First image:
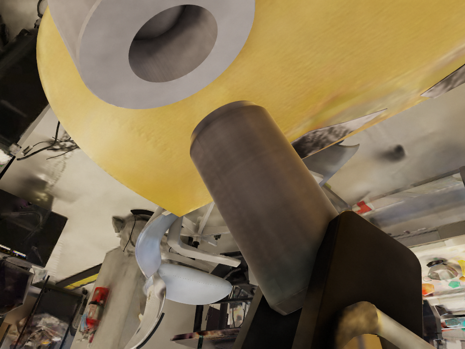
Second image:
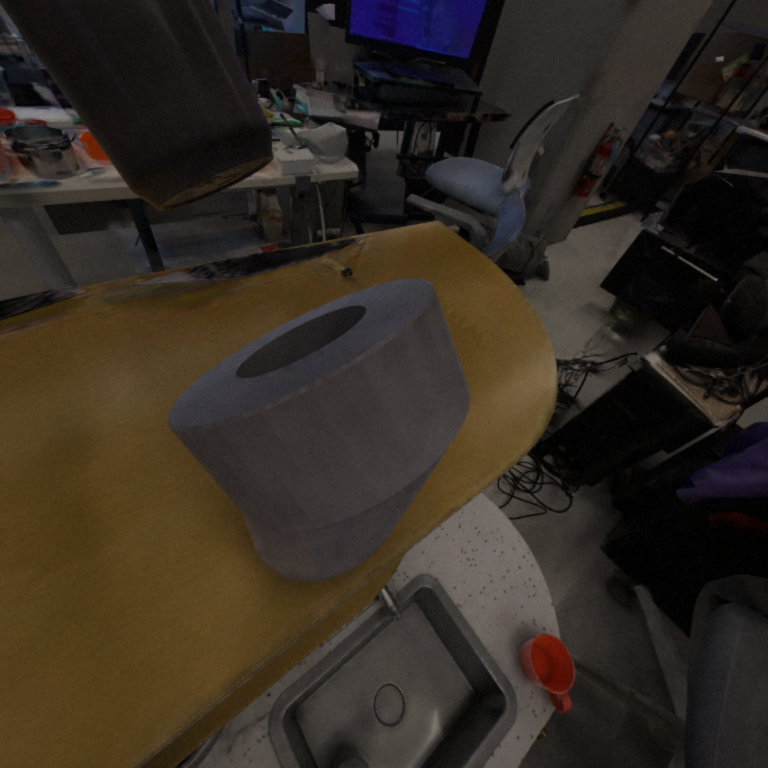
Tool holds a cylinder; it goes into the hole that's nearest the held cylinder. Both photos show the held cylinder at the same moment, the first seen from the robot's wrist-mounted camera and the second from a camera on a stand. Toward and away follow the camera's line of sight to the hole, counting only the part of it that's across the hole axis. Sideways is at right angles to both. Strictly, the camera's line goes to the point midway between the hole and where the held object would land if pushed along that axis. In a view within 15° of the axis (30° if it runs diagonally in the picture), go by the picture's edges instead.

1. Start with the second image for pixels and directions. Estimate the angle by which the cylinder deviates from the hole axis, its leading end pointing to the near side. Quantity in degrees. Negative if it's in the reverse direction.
-5
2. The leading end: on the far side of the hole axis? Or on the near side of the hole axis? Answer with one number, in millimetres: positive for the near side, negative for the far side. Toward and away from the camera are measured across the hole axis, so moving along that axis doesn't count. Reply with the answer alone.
-2
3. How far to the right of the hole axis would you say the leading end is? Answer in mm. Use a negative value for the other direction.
0
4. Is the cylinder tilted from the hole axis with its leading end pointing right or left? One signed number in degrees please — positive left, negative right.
-1
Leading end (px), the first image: [225, 127]
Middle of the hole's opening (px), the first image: [175, 47]
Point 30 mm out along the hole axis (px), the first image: [218, 118]
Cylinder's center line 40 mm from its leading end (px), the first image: [294, 241]
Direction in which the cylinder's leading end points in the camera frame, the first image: [-0.47, -0.81, 0.37]
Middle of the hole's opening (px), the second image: [301, 338]
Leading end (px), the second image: [217, 184]
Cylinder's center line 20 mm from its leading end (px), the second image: [141, 52]
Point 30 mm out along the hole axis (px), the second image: [223, 199]
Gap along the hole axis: 33 mm
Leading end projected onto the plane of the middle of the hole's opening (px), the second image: [302, 335]
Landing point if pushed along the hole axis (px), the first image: [177, 51]
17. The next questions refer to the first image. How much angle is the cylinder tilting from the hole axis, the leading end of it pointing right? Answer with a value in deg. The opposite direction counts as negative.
0
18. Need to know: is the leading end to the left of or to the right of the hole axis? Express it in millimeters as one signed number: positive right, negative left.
0
